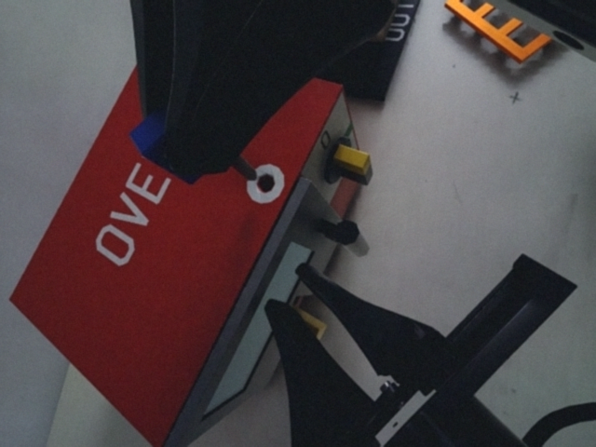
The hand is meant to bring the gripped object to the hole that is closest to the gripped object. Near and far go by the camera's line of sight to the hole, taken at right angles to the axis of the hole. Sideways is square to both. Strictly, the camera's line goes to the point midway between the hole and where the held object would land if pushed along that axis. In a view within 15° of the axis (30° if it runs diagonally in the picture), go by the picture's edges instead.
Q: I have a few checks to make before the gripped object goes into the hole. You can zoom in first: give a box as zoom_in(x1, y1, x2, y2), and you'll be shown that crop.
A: zoom_in(210, 130, 310, 230)
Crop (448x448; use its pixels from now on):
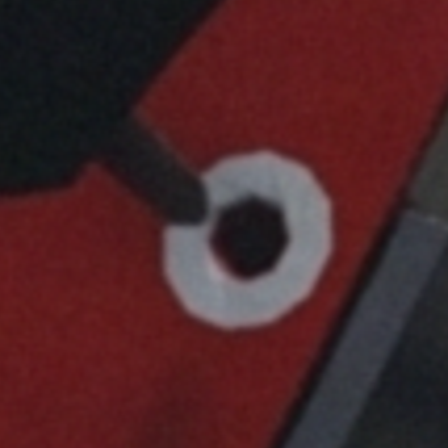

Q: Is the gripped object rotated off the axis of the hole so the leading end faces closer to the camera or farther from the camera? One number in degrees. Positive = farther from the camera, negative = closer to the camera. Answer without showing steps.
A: 0

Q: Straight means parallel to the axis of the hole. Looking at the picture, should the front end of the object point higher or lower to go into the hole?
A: higher

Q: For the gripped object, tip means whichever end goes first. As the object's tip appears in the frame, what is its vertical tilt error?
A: Tip tilted down

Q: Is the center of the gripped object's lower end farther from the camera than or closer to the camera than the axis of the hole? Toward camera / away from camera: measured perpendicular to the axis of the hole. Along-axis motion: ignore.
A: Farther
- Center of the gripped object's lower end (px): [199, 217]
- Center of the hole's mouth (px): [246, 239]
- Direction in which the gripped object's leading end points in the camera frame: [0.27, 0.24, 0.93]
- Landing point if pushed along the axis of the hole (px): [226, 238]
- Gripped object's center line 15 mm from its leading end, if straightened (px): [130, 163]
